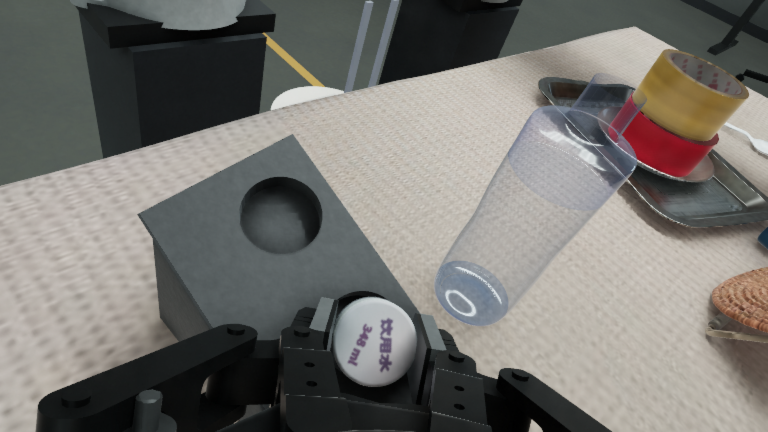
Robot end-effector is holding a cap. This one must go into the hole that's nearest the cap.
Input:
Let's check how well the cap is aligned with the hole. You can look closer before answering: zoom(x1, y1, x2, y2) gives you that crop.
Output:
zoom(270, 242, 460, 432)
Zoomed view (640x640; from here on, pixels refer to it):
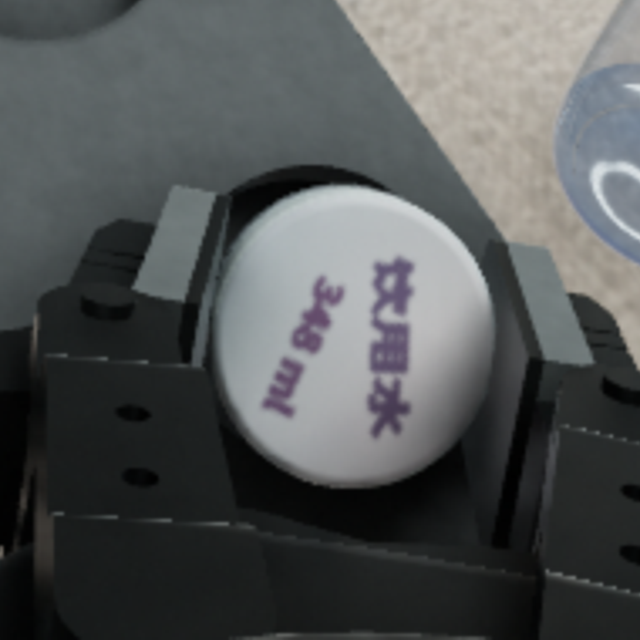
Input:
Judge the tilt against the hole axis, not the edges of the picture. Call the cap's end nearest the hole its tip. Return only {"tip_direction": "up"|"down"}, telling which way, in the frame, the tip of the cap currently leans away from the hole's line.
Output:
{"tip_direction": "up"}
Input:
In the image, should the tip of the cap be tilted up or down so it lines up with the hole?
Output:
down
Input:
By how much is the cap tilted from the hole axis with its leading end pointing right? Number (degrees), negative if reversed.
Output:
+9
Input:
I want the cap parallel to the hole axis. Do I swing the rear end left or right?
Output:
Right
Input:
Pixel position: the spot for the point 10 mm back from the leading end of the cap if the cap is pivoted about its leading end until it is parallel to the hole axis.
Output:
(361, 313)
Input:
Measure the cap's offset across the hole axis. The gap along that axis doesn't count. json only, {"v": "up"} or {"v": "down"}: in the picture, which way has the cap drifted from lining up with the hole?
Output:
{"v": "down"}
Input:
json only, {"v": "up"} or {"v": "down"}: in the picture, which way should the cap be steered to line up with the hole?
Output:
{"v": "up"}
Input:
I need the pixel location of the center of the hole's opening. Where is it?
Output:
(315, 308)
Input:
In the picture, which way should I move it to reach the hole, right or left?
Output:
left
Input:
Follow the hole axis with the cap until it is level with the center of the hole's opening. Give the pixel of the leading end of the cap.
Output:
(329, 326)
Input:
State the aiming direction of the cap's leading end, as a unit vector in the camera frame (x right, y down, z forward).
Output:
[-0.07, 0.18, 0.98]
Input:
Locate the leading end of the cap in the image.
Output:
(342, 321)
